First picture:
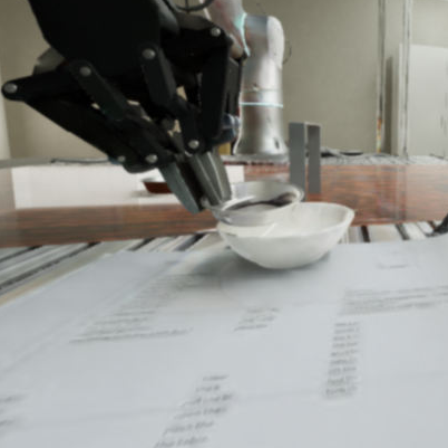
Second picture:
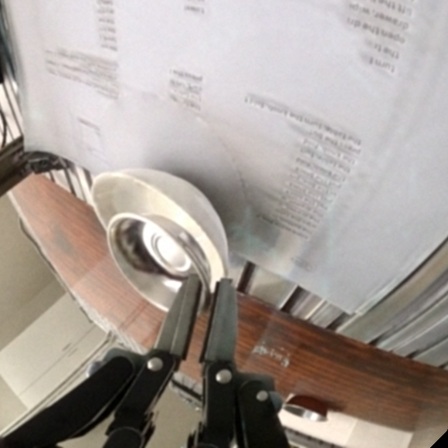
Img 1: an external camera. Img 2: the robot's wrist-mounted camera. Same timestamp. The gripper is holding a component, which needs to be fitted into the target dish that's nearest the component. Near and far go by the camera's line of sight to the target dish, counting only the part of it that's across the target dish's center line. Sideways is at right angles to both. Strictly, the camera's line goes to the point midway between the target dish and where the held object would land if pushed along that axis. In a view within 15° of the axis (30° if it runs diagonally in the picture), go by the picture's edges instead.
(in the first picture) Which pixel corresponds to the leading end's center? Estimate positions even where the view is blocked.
[256, 213]
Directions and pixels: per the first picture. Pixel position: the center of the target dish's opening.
[291, 216]
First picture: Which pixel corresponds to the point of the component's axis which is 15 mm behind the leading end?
[256, 195]
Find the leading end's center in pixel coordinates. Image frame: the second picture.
[172, 252]
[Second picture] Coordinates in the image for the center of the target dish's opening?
[151, 240]
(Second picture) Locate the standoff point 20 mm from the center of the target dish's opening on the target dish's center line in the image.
[129, 263]
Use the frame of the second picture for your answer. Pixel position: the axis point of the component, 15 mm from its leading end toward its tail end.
[153, 270]
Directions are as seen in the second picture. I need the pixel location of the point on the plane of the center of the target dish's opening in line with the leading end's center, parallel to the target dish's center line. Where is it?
[181, 242]
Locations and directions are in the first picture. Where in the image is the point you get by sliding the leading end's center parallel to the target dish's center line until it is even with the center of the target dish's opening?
[257, 224]
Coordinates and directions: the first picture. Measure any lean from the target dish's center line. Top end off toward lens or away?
toward
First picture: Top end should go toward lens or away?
away
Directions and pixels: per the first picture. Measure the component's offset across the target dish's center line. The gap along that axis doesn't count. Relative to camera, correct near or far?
Far
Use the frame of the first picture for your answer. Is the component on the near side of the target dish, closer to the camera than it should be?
Yes
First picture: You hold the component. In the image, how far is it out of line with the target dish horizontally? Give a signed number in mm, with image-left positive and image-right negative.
+24.2 mm
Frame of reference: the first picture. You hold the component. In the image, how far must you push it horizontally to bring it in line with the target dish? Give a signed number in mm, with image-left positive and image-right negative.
-24.2 mm
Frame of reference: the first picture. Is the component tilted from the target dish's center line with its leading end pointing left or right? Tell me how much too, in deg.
left, 1°
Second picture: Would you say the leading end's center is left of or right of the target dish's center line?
right
